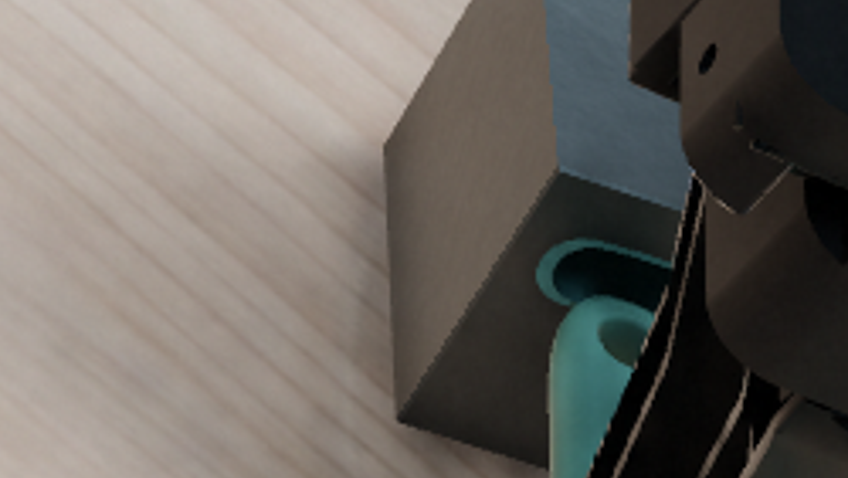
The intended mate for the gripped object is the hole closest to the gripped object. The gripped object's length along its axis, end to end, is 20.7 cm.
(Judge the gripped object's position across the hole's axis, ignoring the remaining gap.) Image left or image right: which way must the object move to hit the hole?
Image right
